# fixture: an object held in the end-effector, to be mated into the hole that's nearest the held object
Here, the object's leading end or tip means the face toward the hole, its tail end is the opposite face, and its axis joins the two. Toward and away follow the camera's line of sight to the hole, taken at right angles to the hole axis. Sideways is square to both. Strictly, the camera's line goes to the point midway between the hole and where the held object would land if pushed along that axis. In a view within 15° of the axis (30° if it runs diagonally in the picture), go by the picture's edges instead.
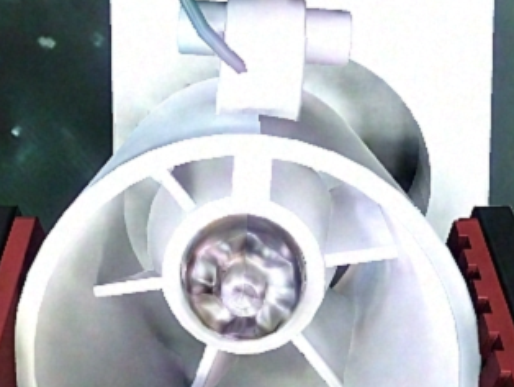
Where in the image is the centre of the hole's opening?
(298, 173)

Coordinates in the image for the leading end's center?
(243, 205)

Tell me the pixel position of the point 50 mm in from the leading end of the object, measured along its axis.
(242, 342)

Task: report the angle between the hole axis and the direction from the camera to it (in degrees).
18 deg

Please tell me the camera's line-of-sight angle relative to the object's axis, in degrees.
20 deg

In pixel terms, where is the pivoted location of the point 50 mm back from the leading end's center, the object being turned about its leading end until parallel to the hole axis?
(173, 337)

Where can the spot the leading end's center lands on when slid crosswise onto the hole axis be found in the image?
(292, 191)

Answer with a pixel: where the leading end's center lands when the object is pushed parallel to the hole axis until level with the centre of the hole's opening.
(253, 186)

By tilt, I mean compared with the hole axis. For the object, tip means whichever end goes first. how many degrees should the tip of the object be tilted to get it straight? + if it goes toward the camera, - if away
+4°

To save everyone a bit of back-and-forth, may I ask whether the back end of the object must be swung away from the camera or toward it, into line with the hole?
Away

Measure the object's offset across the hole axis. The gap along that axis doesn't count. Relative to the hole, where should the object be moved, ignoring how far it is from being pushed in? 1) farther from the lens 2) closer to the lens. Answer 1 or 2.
2

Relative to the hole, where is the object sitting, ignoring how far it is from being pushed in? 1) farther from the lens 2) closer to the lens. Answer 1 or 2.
1
